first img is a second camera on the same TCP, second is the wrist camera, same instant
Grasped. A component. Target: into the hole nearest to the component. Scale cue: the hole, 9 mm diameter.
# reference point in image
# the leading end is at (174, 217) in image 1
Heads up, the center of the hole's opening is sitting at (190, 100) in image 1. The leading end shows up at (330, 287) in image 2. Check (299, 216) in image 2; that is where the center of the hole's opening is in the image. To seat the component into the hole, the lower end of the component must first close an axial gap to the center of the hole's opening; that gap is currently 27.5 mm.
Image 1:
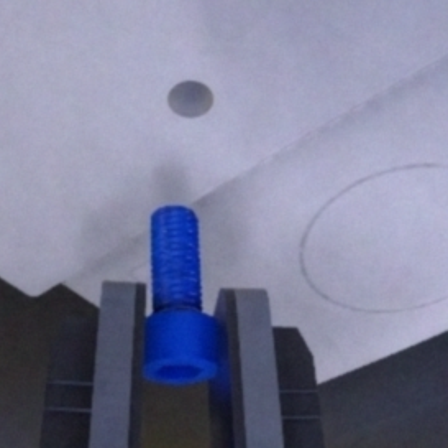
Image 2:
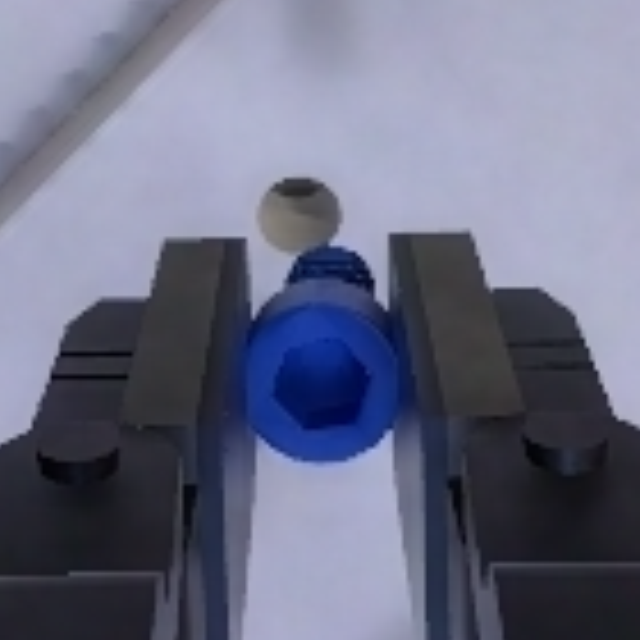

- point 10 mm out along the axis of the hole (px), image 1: (190, 130)
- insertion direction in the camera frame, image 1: [0.00, -0.77, 0.64]
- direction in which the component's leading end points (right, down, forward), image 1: [-0.04, -0.89, 0.45]
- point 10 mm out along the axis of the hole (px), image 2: (301, 259)
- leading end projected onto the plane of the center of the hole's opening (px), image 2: (319, 164)
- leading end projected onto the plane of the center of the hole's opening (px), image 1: (176, 123)
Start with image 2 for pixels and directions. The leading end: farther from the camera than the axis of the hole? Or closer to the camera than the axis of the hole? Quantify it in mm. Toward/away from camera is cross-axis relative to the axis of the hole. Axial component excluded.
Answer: 6 mm closer
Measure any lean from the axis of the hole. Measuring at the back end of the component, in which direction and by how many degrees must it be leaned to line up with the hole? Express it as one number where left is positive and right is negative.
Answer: -3°
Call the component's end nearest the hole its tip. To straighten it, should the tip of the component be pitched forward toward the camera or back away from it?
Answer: The tip should be pitched forward toward the camera.
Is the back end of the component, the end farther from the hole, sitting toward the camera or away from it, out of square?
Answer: Toward the camera
